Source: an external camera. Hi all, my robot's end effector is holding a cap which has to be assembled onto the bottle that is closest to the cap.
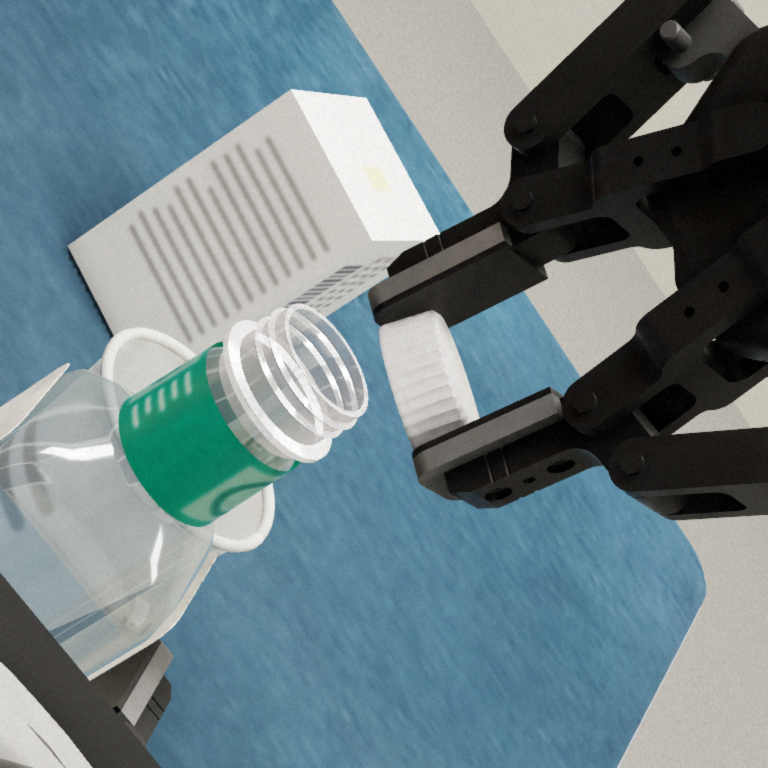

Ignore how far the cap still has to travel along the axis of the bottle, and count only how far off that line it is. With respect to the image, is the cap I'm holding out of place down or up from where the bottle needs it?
down

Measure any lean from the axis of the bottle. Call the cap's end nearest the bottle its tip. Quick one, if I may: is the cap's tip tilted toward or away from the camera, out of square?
Toward

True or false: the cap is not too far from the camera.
False

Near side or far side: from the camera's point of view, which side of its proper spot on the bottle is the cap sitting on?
Far side

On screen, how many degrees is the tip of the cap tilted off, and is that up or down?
13.8°, up

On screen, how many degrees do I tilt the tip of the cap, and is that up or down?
13.8°, down
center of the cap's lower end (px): x=405, y=401
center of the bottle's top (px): x=327, y=359
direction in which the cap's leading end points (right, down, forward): [-0.94, 0.31, 0.12]
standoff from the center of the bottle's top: 9 mm
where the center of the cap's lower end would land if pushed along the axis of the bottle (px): x=373, y=421
